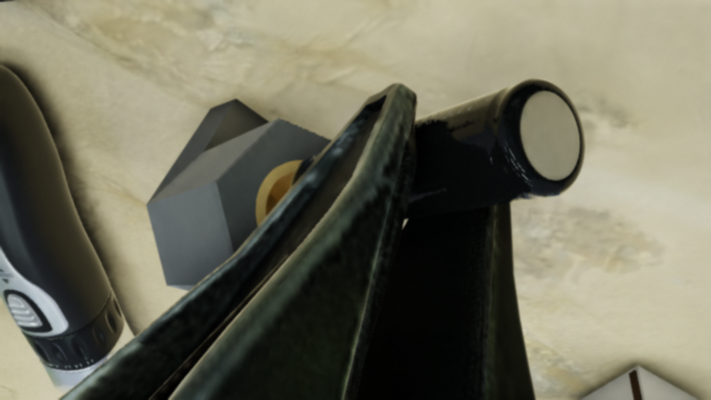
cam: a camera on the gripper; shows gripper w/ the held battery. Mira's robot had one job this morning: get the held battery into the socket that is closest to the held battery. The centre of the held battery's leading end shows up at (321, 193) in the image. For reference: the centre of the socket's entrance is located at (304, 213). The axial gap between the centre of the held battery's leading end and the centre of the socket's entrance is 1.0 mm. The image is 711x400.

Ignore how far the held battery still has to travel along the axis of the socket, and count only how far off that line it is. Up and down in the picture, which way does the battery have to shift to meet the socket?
Down
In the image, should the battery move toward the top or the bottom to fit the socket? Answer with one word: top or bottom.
bottom
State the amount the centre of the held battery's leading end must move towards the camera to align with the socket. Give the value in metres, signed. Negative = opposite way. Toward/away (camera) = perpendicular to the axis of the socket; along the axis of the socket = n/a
0.0051
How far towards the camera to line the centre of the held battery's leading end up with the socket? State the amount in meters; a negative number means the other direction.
0.0051
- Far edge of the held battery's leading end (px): (352, 187)
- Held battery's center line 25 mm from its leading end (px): (384, 178)
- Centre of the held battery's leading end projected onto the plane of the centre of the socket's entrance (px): (318, 193)
